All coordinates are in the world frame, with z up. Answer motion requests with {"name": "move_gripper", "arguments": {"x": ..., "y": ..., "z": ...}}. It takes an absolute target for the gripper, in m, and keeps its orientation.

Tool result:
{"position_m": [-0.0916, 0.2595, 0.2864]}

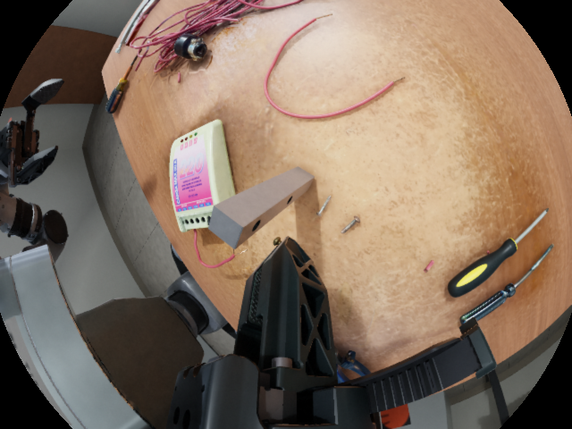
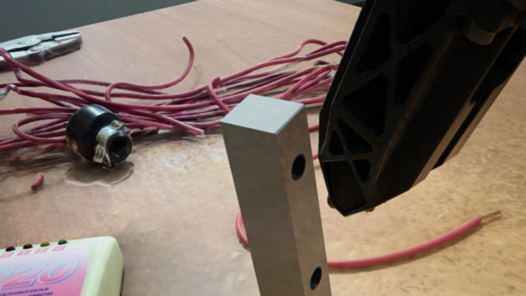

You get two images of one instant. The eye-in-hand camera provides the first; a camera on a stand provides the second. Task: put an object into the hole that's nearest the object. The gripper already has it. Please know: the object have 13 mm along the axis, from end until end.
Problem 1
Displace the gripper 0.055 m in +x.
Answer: {"name": "move_gripper", "arguments": {"x": -0.0366, "y": 0.2595, "z": 0.2864}}
